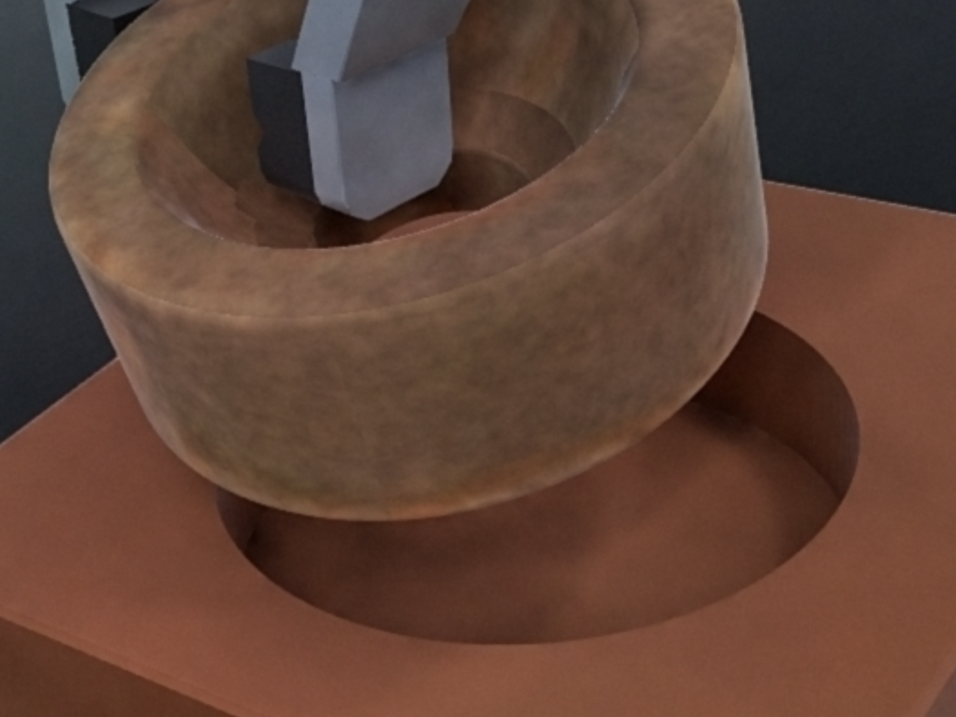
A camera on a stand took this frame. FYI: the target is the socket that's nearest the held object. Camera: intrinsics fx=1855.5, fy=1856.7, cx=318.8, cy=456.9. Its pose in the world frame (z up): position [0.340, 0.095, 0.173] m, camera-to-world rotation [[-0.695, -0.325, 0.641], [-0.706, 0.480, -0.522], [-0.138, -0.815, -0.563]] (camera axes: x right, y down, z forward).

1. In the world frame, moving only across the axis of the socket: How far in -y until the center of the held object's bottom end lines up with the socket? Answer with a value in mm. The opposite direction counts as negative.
2.0
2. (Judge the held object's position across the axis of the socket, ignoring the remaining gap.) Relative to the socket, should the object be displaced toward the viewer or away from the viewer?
Toward the viewer
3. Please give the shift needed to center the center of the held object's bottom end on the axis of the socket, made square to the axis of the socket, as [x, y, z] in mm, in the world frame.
[-10.3, -2.0, 0.0]
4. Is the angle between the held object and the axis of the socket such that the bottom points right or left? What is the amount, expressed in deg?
7 degrees right
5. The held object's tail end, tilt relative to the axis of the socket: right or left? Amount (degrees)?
7 degrees left
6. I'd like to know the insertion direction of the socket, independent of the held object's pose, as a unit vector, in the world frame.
[0.00, 0.00, -1.00]
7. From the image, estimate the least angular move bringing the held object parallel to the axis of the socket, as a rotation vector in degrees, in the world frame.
[13, 2, 0]
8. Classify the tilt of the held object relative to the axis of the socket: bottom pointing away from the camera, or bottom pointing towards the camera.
Away
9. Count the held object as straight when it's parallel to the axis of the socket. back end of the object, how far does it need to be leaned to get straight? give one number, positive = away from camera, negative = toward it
+11°
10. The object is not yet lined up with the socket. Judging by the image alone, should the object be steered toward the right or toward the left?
Toward the right
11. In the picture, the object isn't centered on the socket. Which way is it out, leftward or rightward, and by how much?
Leftward, 8.8 mm
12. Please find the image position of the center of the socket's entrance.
(527, 434)
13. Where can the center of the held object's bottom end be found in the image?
(440, 284)
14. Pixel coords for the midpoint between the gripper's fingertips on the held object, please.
(252, 160)
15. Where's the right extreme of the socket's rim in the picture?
(852, 400)
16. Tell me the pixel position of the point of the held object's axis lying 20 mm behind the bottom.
(402, 153)
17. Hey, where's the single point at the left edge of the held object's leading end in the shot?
(136, 347)
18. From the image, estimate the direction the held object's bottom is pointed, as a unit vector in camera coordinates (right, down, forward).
[0.26, 0.68, 0.69]
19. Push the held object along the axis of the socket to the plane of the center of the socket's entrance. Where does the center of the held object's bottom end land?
(455, 415)
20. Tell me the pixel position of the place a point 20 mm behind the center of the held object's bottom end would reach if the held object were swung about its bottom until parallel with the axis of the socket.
(422, 133)
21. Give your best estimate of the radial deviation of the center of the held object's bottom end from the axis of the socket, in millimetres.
10.5
